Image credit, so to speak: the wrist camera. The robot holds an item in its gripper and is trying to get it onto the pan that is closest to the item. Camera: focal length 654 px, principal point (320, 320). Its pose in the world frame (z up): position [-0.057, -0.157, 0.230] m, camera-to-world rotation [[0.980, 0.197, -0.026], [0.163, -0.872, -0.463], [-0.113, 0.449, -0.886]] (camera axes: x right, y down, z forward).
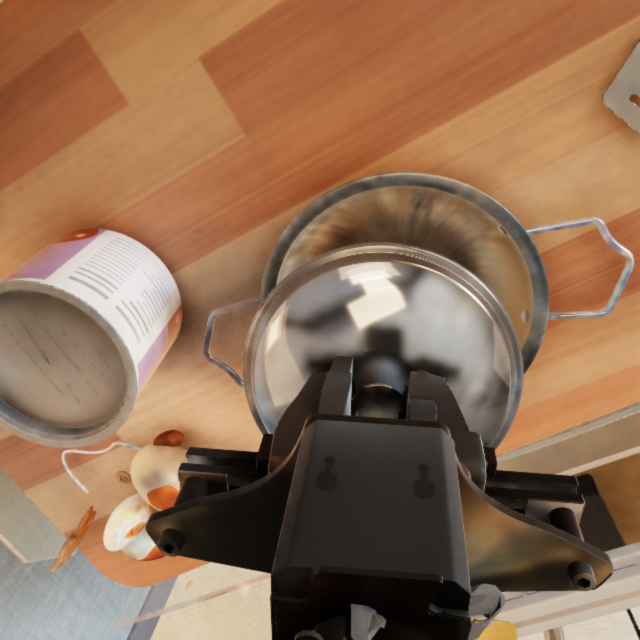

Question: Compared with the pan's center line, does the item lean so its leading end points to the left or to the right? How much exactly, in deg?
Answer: 0 degrees

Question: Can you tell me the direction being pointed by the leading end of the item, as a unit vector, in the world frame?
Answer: [0.02, -0.13, -0.99]

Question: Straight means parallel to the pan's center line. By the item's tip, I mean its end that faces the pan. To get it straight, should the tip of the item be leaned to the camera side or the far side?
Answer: Lean it 8° to the camera side.

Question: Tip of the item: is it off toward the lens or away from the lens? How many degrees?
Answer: Away from the lens, 8°

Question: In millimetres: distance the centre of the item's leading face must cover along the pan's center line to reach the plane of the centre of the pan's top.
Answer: 17 mm

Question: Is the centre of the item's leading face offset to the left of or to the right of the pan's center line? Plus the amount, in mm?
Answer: left, 6 mm

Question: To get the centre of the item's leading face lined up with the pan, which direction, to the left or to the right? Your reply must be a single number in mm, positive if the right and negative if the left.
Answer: 6

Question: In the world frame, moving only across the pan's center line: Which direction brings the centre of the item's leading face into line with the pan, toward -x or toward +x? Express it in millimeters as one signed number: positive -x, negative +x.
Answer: -3

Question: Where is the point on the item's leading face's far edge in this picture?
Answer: (376, 496)

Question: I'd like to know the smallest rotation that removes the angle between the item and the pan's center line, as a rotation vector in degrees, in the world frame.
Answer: [7, 1, 0]

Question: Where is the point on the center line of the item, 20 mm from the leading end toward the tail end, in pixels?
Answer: (378, 405)

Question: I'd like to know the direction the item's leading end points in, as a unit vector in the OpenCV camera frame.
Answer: [0.11, -0.33, 0.94]

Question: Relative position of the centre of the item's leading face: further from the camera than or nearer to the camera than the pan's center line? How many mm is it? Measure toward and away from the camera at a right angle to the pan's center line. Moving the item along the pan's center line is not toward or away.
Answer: further, 15 mm

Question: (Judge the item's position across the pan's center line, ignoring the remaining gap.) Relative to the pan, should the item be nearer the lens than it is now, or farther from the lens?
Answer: Nearer

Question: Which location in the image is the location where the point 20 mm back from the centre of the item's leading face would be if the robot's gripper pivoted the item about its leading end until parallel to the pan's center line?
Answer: (377, 412)

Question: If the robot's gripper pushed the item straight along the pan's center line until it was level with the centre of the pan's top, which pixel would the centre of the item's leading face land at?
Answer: (381, 352)
